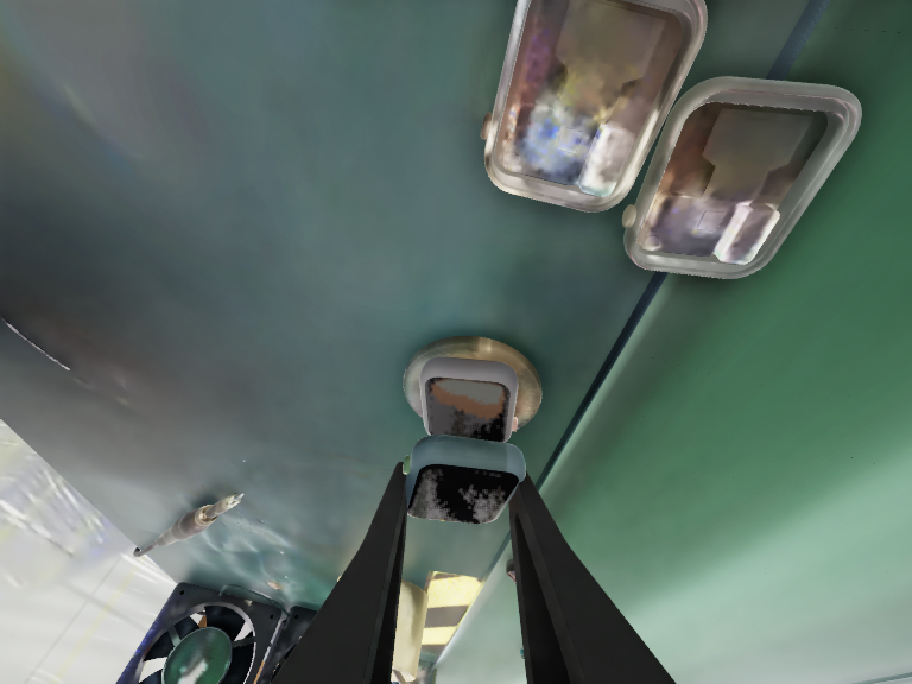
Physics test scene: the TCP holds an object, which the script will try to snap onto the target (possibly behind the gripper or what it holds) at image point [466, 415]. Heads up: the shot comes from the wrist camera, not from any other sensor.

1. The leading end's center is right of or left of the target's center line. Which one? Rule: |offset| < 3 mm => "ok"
ok
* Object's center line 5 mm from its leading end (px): (459,486)

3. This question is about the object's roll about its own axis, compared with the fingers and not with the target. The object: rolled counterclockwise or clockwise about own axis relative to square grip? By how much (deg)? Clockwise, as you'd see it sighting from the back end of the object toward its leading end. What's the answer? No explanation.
10 degrees clockwise

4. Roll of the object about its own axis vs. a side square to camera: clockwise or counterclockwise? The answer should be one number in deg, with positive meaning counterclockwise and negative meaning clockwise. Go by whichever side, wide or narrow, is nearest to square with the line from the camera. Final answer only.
-13

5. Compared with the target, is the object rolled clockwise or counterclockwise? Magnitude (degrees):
13 degrees clockwise

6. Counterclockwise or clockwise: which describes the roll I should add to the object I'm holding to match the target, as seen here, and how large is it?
Counterclockwise, 13°.
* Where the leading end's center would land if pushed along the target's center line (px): (466,421)

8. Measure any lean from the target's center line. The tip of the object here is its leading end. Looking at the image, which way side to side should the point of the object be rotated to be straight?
Right

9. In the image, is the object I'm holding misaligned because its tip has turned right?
No
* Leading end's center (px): (459,472)
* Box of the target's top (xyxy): [422, 377, 513, 447]

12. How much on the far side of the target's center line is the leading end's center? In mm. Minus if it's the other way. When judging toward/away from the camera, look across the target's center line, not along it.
3.8

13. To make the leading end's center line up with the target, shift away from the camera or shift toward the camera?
Toward

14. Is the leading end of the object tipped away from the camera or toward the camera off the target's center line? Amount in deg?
1 degree toward
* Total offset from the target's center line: 3.9 mm
